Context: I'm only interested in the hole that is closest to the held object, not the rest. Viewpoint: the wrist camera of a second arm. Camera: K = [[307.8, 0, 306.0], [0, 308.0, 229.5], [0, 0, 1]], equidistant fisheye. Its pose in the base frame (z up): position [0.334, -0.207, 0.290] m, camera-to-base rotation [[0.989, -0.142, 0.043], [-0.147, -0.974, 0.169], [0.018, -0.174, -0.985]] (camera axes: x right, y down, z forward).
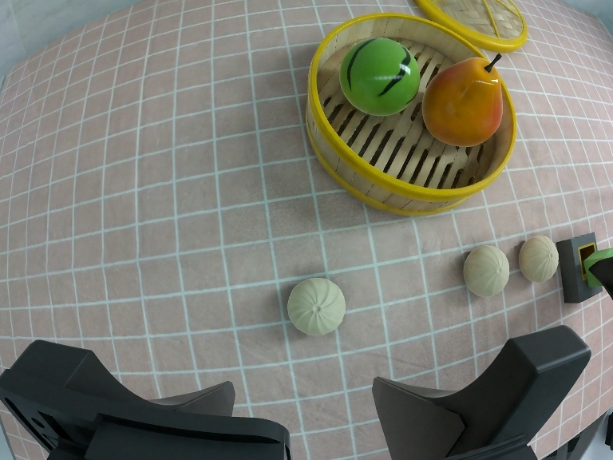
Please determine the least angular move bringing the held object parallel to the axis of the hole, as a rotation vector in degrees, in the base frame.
[0, -3, 0]
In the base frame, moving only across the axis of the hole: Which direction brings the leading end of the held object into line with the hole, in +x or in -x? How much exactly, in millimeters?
Unclear from this view: probably between 5.0 mm -x and 5.0 mm +x. A closer look or another angle would help.
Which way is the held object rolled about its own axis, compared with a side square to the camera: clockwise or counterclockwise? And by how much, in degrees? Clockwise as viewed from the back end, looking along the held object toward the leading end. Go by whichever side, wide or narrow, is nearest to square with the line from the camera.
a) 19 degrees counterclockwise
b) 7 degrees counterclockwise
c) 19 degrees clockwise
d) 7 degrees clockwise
a
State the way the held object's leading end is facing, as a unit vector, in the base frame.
[-0.06, 0.00, -1.00]
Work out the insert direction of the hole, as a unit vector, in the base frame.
[0.00, 0.00, -1.00]
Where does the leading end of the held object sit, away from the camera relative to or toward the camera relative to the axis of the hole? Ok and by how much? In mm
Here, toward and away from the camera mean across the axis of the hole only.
Can't tell exactly from this view: somewhere between 1.0 mm toward and 9.0 mm away. I'd look again from closer, or from another side.
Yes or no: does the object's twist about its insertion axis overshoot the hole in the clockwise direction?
No
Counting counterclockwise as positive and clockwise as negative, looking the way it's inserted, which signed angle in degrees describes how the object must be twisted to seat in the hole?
-11°
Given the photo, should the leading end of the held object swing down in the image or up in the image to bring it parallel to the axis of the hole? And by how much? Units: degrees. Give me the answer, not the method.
up, 1 degree
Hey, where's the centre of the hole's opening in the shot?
(589,260)
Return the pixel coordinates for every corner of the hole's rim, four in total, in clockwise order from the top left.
(579,249), (593,244), (597,271), (583,278)
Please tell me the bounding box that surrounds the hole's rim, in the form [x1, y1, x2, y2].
[579, 244, 597, 278]
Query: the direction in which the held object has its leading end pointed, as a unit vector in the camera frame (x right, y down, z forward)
[-0.07, 0.18, 0.98]
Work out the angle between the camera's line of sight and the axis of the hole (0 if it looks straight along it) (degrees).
54 degrees
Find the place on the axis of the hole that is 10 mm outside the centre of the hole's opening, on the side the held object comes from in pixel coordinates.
(594,260)
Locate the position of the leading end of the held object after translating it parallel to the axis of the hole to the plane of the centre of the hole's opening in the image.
(590,269)
